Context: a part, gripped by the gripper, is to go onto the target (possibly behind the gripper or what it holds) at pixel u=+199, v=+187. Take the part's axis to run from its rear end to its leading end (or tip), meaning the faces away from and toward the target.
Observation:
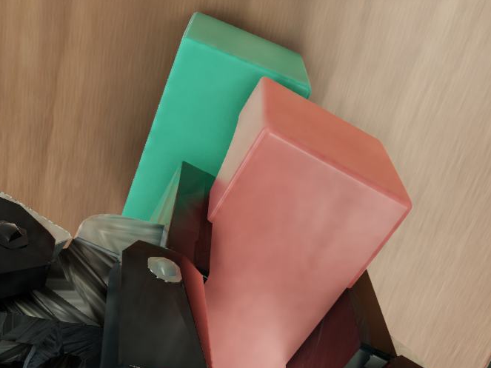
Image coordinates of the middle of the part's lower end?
(251, 219)
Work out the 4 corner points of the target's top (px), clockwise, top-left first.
(180, 35), (315, 89), (215, 305), (101, 270)
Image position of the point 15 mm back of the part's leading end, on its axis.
(252, 257)
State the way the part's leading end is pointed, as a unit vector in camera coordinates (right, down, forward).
[-0.02, -0.48, 0.87]
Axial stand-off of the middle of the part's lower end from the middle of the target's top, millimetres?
3 mm
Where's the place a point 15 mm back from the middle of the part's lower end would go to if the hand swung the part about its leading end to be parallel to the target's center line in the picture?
(252, 256)
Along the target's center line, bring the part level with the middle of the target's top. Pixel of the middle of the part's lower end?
(251, 212)
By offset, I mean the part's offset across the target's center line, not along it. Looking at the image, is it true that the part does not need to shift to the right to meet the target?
Yes
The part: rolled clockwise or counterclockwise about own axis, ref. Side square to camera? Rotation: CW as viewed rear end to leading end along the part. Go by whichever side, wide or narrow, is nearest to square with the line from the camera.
clockwise
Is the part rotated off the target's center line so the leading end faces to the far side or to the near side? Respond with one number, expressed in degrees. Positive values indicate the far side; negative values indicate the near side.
0
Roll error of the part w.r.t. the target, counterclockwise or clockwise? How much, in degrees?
clockwise, 8°
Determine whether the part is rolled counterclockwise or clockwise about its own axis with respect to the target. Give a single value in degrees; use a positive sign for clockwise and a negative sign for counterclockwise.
8
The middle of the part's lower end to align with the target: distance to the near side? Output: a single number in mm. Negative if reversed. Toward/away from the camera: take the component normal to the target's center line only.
6
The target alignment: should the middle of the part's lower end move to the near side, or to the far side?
near side
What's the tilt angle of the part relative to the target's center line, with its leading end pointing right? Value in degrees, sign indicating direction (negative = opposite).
0
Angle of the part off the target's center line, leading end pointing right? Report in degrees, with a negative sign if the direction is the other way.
0
